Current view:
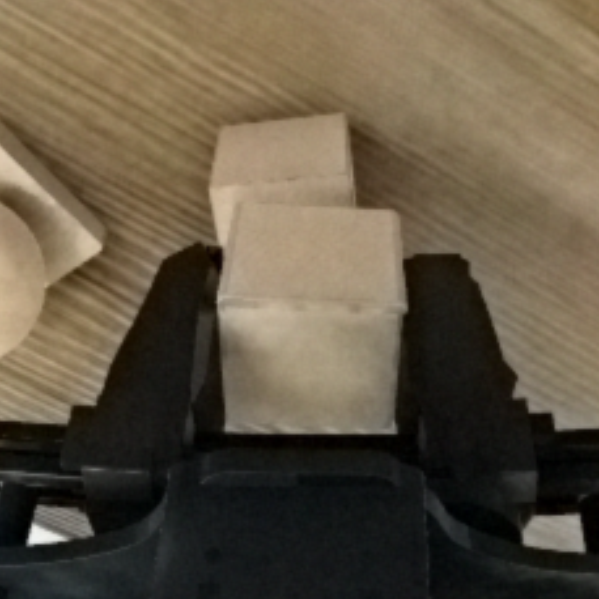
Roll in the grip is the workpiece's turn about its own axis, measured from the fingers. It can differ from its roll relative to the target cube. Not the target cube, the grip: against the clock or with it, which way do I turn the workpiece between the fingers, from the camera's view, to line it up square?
against
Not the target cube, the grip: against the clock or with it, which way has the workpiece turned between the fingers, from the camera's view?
with
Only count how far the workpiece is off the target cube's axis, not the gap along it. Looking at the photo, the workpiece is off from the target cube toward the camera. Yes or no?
Yes
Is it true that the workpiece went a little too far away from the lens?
No
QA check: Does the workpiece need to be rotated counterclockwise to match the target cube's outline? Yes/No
Yes
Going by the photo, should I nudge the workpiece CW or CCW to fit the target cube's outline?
Nudge it 11° CCW.
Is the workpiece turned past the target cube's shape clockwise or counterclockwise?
clockwise
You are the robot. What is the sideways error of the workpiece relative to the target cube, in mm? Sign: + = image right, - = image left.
+5.6 mm
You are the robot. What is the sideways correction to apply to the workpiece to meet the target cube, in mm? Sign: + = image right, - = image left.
-5.6 mm
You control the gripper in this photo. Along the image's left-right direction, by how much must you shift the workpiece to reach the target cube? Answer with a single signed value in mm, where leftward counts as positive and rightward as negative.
+5.6 mm
